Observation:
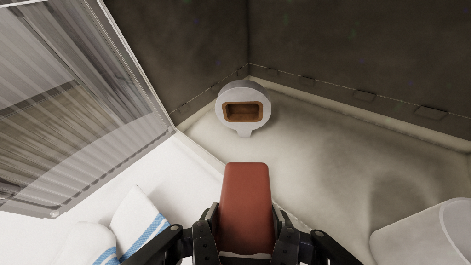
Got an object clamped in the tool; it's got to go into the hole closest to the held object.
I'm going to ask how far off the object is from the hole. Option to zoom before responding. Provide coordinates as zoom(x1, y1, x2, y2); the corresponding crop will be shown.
zoom(140, 45, 360, 265)
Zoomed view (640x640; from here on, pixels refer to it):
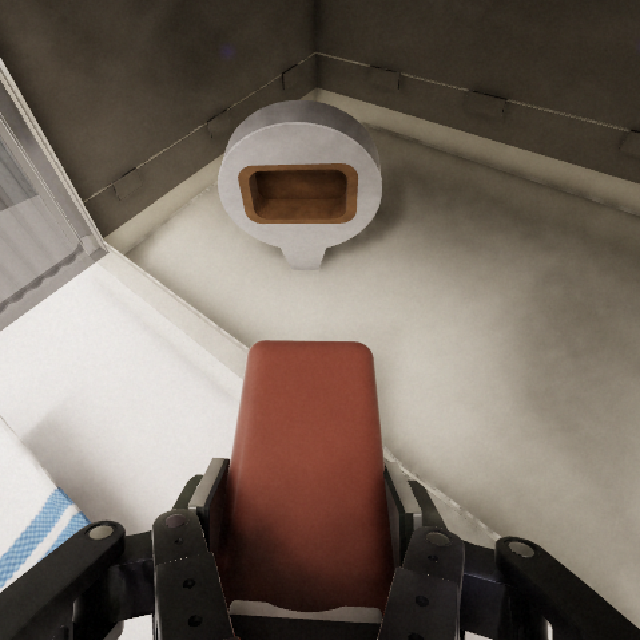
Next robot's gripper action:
Swing the object's tail end 6° away from the viewer, pivoting on its leading end. Move the object 13.1 mm to the left and 9.9 mm toward the viewer. Then slide it straight in.
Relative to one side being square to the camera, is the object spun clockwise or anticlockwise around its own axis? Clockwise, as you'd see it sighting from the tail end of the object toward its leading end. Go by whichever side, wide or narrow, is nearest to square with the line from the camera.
anticlockwise
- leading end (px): [310, 356]
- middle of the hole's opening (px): [298, 196]
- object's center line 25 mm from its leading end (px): [309, 407]
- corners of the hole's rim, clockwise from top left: [246, 171], [347, 169], [346, 218], [255, 219]
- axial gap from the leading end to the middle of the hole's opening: 99.9 mm
